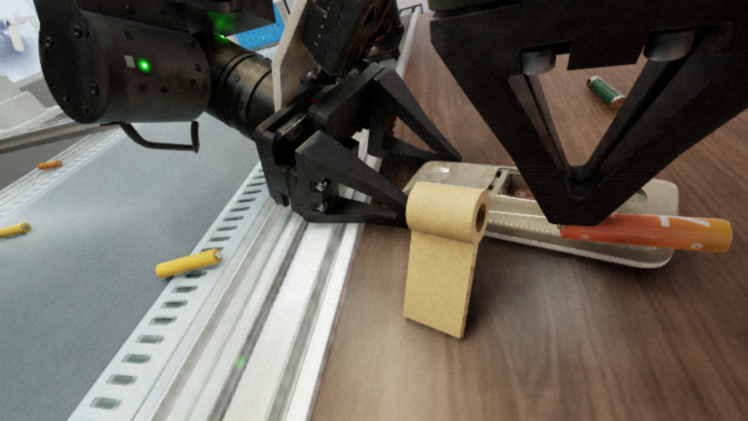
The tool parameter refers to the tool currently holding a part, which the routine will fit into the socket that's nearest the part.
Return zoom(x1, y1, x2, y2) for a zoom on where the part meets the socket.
zoom(410, 100, 660, 350)
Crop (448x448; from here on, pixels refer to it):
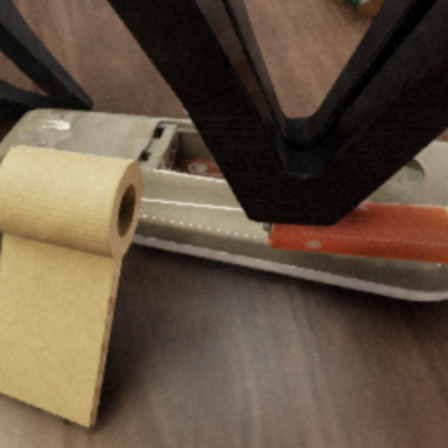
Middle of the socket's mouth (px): [126, 210]
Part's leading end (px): [263, 221]
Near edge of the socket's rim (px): [119, 209]
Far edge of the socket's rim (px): [134, 211]
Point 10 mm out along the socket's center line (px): [172, 219]
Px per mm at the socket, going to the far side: 1.2
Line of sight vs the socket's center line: 74.6°
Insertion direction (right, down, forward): [-0.82, -0.17, 0.55]
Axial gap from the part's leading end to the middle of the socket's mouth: 0.0274 m
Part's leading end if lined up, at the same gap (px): [261, 235]
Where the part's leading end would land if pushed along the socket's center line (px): [126, 198]
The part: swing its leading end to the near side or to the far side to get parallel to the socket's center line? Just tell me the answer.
Far side
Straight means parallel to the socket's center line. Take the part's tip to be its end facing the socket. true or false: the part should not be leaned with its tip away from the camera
false
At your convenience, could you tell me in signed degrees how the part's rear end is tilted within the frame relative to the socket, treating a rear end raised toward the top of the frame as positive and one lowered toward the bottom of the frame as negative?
+6.2°
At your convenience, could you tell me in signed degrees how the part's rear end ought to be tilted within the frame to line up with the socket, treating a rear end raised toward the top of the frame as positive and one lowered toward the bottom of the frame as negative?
-6.2°
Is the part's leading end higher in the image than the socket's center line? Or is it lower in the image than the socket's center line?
Higher
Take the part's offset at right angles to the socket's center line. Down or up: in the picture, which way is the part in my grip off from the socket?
up
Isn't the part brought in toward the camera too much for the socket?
Yes
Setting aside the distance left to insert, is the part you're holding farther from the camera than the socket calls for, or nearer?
Nearer
